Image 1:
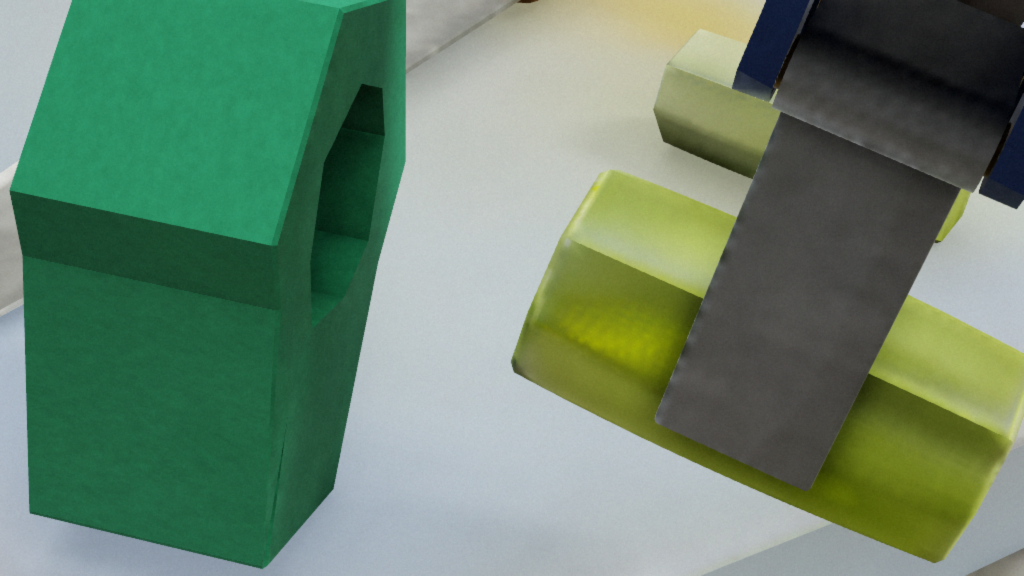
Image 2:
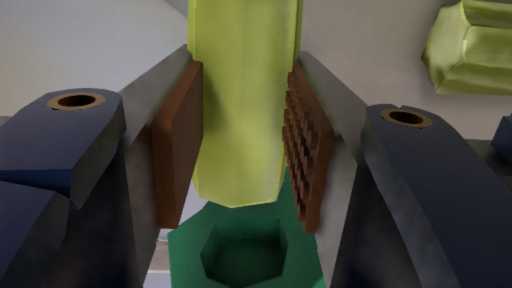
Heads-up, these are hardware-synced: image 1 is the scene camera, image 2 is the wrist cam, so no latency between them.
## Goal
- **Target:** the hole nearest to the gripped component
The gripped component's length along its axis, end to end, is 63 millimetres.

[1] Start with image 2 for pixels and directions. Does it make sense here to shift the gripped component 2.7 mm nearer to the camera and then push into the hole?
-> No. Swing the gripped component's tail end 8° to the left and 12° nearer to the camera, pivoting on its leading end. Then make that move, and slide it straight in.
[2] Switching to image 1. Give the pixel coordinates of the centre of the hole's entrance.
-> (349, 198)
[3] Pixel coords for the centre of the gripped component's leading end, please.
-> (562, 259)
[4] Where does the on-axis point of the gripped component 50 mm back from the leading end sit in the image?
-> (895, 420)
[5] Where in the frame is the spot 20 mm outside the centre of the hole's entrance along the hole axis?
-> (487, 227)
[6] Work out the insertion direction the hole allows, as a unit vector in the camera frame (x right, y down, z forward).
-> [-0.97, -0.20, 0.15]
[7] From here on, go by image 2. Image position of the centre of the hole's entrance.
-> (244, 248)
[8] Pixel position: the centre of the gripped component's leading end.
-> (238, 183)
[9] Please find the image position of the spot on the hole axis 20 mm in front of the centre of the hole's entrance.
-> (241, 212)
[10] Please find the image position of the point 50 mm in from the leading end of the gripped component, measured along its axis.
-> (248, 22)
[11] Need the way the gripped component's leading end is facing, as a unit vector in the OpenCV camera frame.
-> [-0.07, 0.90, 0.42]
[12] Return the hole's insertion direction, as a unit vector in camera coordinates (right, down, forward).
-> [0.04, 0.79, 0.61]
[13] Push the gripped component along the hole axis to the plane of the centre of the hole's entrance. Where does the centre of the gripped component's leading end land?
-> (244, 242)
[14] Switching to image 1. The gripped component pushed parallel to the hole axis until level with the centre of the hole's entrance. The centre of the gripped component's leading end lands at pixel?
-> (348, 215)
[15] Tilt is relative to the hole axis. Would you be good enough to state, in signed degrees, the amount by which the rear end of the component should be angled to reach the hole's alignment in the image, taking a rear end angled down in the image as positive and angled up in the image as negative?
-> -14°
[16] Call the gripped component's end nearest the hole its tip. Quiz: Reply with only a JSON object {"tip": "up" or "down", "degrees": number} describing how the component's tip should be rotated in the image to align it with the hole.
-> {"tip": "down", "degrees": 14}
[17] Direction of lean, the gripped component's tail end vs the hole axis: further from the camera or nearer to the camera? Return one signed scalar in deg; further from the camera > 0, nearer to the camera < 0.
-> 0
